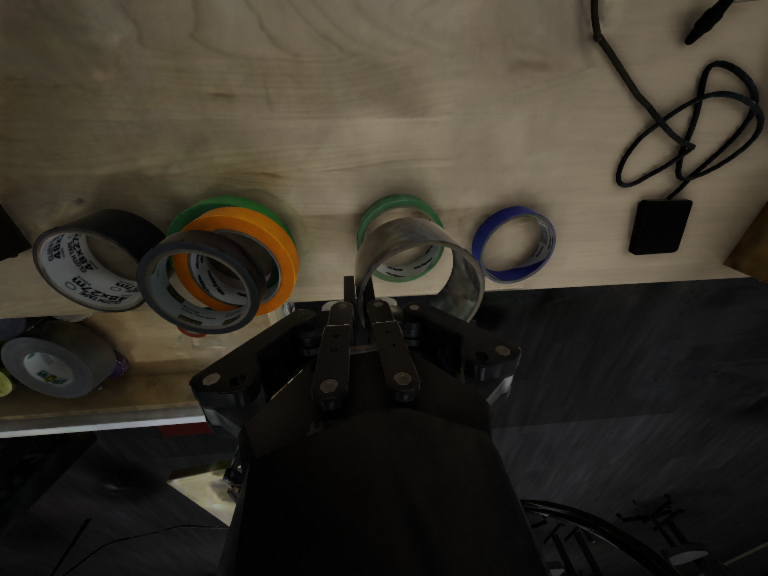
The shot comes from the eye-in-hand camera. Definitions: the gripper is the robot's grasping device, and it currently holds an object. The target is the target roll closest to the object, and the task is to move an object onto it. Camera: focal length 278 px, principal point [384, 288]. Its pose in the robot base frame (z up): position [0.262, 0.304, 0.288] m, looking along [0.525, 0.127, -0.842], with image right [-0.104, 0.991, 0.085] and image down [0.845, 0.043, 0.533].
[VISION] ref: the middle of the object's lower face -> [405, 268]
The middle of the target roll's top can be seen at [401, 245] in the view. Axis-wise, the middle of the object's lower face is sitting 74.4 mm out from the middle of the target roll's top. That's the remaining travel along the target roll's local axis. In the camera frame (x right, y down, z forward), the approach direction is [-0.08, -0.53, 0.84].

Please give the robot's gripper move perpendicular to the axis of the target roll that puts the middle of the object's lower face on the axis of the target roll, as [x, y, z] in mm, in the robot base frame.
[12.8, 9.3, 0.0]

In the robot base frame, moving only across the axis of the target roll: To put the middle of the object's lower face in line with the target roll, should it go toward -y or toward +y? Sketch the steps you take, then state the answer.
Move to the right ≈ 3.2 mm, along [-0.41, 0.91, 0.00]
Move away from the viewer ≈ 15.5 mm, along [0.91, 0.41, 0.00]
y: 3.2 × 0.91 + 15.5 × 0.41 = 9.3 mm
So: +y

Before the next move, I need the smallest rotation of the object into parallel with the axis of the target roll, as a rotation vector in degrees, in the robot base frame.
[3, 3, 0]

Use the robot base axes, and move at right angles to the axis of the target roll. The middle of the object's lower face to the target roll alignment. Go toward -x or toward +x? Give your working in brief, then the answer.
Move to the right ≈ 3.2 mm, along [-0.41, 0.91, 0.00]
Move away from the viewer ≈ 15.5 mm, along [0.91, 0.41, 0.00]
x: 3.2 × -0.41 + 15.5 × 0.91 = 12.8 mm
So: +x

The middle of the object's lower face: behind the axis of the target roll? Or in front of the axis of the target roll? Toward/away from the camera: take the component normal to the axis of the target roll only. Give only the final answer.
In front

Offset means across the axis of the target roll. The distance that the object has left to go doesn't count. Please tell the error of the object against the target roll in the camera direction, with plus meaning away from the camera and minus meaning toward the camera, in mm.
-15.5 mm

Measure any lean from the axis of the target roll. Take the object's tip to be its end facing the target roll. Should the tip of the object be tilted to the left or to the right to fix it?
The tip should be tilted to the right.

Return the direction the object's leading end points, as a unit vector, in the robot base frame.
[0.05, -0.05, -1.00]
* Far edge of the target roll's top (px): [413, 281]
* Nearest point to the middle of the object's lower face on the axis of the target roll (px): [414, 282]
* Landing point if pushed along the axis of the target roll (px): [394, 232]
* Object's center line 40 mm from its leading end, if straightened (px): [414, 297]
